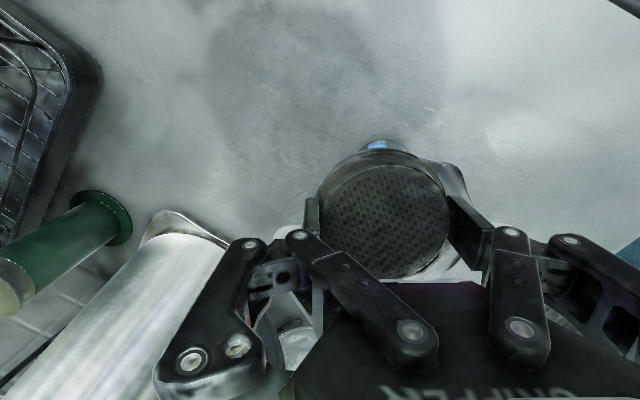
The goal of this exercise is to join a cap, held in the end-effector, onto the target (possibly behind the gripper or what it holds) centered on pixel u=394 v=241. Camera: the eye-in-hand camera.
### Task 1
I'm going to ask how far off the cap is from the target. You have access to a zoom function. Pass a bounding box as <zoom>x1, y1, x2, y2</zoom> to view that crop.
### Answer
<zoom>230, 0, 560, 330</zoom>
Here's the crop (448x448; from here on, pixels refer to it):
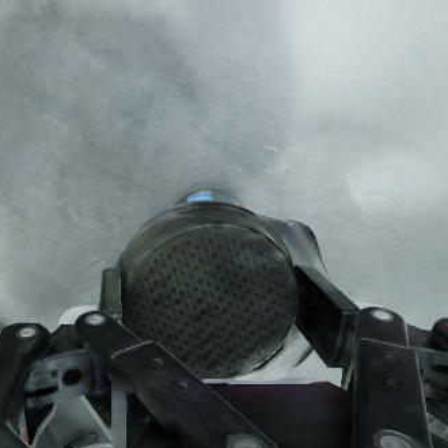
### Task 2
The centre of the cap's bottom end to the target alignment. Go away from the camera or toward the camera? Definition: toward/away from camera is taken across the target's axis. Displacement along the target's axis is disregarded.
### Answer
away
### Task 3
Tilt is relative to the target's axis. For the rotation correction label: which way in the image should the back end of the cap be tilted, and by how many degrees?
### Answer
Left, 8°
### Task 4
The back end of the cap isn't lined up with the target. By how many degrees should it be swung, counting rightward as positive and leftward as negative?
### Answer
-8°
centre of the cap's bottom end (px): [200, 288]
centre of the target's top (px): [223, 327]
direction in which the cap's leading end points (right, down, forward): [-0.02, -0.40, 0.92]
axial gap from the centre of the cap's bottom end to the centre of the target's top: 14 mm
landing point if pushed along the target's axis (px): [199, 273]
